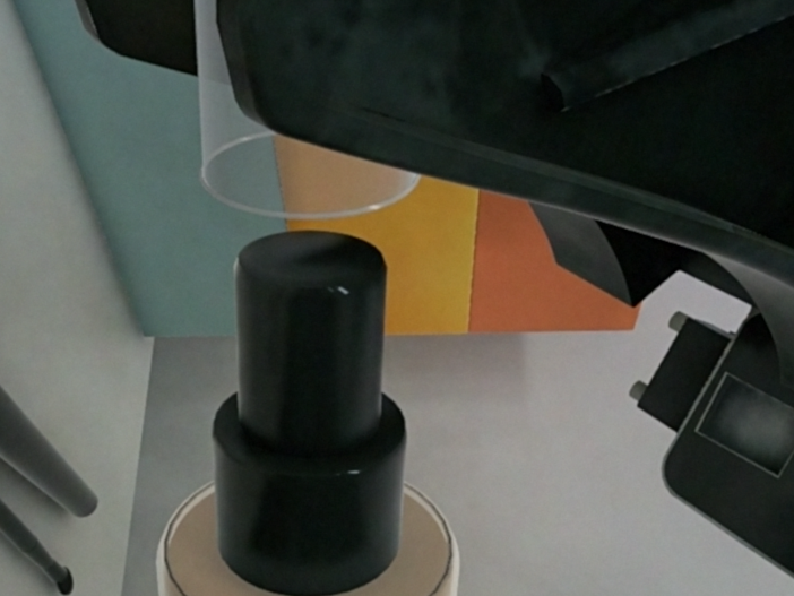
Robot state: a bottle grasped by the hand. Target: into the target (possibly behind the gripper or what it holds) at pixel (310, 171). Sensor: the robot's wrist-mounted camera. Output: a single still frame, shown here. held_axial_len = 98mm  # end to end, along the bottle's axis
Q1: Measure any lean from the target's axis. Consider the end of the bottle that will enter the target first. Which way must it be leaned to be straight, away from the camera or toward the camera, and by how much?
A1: Toward the camera, 5°
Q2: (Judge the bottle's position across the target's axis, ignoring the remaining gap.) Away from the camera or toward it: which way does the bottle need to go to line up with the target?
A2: away
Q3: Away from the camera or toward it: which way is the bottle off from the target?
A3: toward
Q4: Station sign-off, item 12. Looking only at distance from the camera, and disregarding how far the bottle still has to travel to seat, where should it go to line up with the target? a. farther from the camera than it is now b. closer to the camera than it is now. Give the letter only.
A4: a
